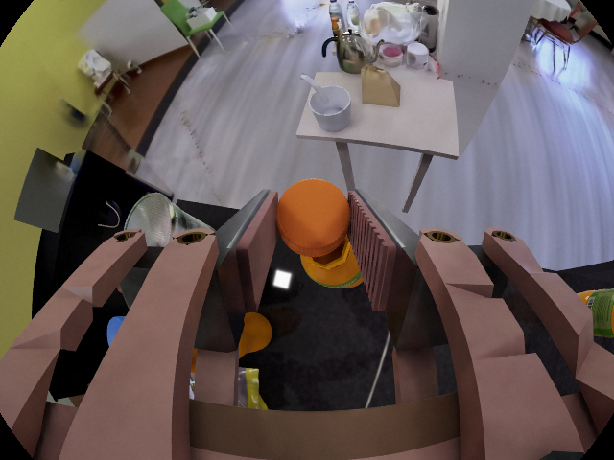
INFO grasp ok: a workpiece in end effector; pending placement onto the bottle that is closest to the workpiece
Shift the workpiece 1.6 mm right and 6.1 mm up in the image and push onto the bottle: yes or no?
No. That move goes the wrong way. Swing the workpiece's upper end 13° left, pivoting on its lower end. Shift the workpiece 1.6 mm right and 6.1 mm down in the image. Then guide it straight on.
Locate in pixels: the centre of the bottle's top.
(323, 242)
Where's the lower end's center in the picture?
(313, 222)
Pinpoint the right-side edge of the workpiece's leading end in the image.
(347, 222)
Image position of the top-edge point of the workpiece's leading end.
(312, 190)
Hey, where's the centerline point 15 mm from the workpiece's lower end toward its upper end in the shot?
(313, 213)
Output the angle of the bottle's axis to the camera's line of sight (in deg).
15°
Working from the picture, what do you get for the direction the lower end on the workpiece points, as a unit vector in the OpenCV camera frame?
[0.02, 0.22, 0.98]
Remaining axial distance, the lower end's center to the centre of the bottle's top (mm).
Hard to tell from nearly end-on: roughly 8 to 22 mm. A look from the side would settle it.
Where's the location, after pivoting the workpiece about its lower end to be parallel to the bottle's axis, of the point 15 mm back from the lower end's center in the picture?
(304, 213)
